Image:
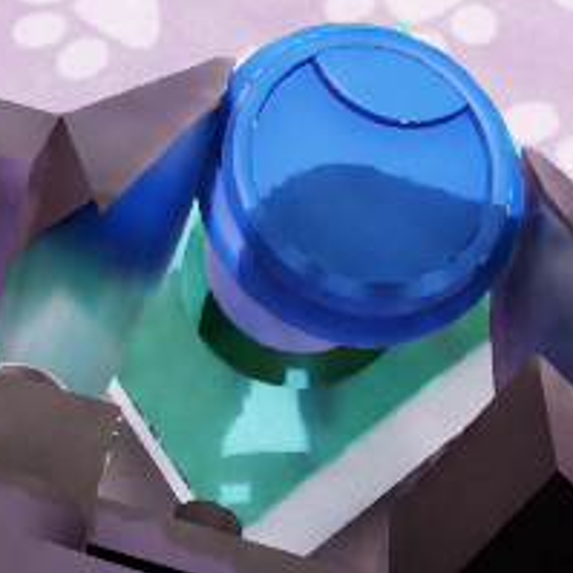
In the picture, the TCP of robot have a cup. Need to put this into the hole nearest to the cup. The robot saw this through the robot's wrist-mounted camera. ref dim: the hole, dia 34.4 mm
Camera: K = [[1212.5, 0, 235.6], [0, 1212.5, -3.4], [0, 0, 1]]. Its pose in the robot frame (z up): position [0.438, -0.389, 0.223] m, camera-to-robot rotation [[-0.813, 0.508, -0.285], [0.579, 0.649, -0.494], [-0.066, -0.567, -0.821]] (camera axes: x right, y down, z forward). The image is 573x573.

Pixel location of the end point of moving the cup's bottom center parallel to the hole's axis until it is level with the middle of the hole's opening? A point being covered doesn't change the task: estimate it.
(296, 270)
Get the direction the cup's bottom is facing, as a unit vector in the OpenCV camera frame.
[-0.15, 0.44, 0.88]
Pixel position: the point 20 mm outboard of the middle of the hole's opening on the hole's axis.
(293, 213)
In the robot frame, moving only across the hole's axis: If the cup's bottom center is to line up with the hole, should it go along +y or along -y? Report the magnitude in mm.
0.0 mm
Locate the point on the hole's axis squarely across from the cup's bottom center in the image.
(296, 258)
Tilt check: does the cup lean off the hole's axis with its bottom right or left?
Left
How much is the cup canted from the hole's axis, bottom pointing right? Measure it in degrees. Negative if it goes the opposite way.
-12
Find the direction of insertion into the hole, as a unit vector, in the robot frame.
[0.00, 0.00, -1.00]
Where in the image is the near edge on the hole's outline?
(305, 387)
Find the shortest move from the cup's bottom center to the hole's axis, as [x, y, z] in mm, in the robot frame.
[-0.1, 0.0, 0.0]
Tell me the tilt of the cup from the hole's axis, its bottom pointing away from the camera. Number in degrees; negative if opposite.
9
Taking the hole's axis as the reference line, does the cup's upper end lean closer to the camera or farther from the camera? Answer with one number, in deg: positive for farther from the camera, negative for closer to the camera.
-9
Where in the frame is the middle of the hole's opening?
(297, 270)
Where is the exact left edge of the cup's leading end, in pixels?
(203, 258)
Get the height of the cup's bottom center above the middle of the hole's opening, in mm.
4.6 mm
